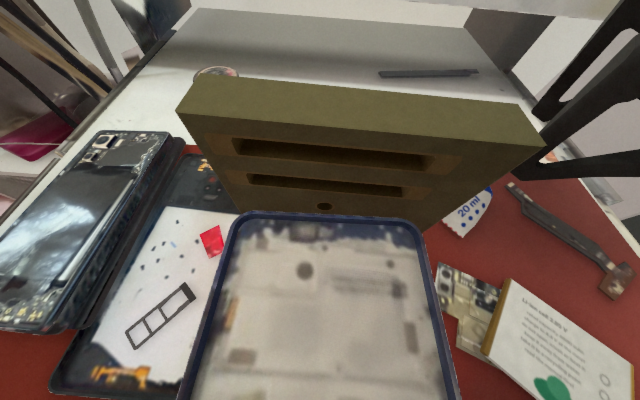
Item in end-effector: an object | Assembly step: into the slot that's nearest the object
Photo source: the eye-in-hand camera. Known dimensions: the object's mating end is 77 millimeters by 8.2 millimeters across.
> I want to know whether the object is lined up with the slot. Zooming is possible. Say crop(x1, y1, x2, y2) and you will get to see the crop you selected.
crop(110, 20, 490, 400)
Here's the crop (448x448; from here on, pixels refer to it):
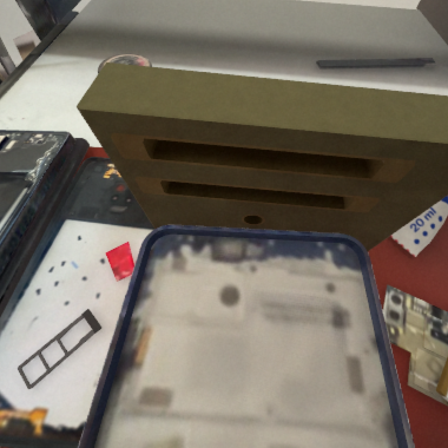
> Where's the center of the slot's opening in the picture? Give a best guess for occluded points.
x=257, y=195
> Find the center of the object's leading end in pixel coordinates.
x=255, y=232
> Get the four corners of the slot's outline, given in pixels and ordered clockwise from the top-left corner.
x=159, y=180, x=356, y=197, x=346, y=209, x=164, y=193
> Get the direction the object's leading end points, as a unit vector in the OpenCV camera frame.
[0.05, -0.85, 0.53]
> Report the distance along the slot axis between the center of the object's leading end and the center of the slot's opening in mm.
17.7 mm
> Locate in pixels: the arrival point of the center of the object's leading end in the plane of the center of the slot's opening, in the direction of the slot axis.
x=257, y=192
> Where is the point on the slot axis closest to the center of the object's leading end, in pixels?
x=255, y=234
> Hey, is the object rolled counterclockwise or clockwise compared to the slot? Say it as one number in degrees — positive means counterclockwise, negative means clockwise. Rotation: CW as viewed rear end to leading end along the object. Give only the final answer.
3
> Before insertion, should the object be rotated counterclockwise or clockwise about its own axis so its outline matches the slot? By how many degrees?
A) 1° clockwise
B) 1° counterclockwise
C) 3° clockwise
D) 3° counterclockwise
C
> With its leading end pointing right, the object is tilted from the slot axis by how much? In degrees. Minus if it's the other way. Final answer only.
-1
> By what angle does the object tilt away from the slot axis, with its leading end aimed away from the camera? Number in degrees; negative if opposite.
1
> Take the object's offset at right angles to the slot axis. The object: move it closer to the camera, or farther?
Farther
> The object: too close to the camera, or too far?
Too close
